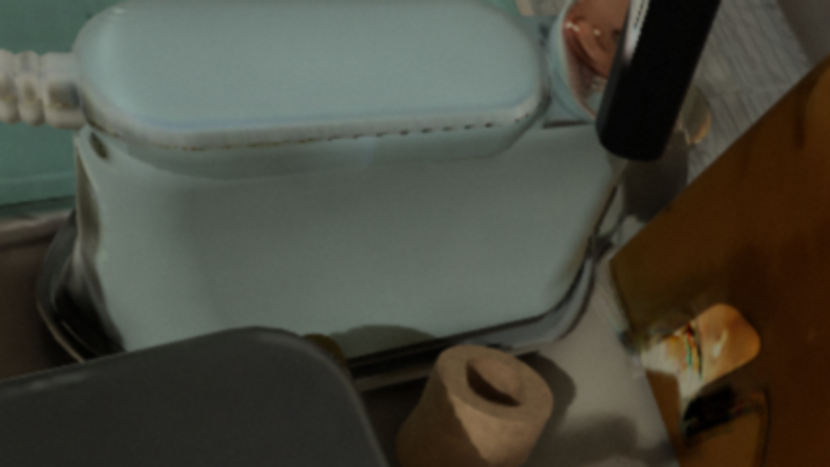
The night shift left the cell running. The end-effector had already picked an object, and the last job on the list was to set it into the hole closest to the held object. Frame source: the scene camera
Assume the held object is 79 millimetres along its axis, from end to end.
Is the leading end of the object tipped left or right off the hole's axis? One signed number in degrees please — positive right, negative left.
7
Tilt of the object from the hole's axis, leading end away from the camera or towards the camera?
away
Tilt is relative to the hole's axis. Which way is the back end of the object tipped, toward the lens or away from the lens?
Toward the lens
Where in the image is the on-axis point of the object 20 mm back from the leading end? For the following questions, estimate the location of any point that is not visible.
x=654, y=61
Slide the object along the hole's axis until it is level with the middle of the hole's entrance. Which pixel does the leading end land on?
x=509, y=395
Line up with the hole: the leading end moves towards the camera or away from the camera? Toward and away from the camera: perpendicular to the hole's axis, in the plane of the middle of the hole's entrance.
away
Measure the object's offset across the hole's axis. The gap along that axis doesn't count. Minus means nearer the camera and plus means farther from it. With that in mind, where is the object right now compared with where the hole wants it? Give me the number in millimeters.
-4.2 mm
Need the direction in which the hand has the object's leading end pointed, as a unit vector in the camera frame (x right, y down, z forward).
[-0.20, 0.72, 0.66]
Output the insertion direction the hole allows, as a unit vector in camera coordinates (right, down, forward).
[-0.37, 0.80, 0.47]
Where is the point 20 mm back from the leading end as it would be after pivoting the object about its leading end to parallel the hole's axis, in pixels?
x=665, y=60
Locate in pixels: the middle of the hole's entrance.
x=496, y=381
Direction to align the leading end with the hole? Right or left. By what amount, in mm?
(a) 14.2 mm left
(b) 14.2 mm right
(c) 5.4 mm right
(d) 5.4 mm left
d
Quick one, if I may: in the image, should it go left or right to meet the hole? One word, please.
left
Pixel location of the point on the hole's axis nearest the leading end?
x=609, y=129
